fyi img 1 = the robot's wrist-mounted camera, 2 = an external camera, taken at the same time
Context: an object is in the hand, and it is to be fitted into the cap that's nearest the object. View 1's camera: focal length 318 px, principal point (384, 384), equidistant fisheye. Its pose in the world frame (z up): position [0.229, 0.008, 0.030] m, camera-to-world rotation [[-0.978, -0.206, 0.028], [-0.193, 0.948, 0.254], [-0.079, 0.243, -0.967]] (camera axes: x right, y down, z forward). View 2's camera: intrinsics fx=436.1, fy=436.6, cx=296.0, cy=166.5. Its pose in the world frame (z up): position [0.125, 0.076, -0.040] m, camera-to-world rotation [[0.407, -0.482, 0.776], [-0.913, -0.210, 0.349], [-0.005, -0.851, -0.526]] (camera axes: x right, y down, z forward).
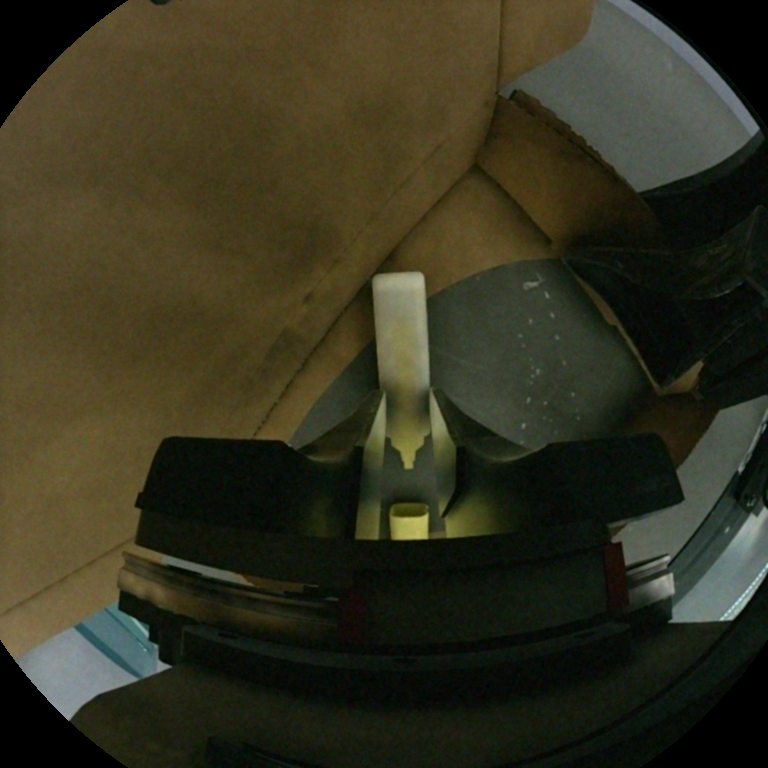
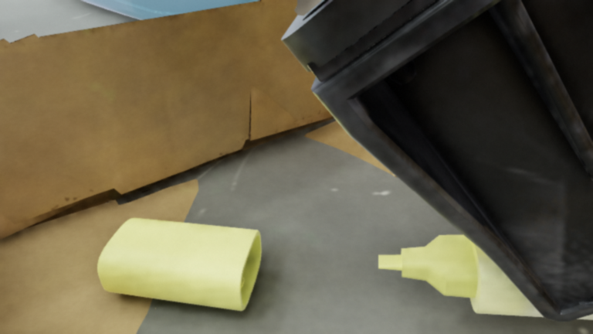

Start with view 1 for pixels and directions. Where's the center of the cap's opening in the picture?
(409, 509)

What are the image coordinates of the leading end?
(408, 467)

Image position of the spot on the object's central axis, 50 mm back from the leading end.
(404, 380)

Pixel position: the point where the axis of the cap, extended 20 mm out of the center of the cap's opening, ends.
(408, 482)

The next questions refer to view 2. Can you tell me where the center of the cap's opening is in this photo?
(251, 268)

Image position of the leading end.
(378, 261)

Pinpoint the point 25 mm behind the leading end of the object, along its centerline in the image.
(478, 265)

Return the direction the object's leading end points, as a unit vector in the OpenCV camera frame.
[-0.98, 0.00, 0.19]

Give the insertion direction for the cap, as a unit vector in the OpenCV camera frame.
[-0.99, -0.08, 0.14]

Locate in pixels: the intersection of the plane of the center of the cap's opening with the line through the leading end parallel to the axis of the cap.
(248, 247)

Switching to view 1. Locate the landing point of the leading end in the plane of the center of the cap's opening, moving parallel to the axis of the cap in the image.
(410, 518)

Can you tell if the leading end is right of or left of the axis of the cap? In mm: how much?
0 mm

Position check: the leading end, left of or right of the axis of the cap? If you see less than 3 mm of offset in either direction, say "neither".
neither

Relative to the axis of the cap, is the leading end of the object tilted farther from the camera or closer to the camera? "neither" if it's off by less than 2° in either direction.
farther

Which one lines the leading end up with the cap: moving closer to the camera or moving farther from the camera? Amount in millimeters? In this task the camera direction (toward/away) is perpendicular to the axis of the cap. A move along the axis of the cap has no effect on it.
farther, 9 mm

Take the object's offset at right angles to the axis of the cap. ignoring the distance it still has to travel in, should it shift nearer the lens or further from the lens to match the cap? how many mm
further from the lens, 9 mm
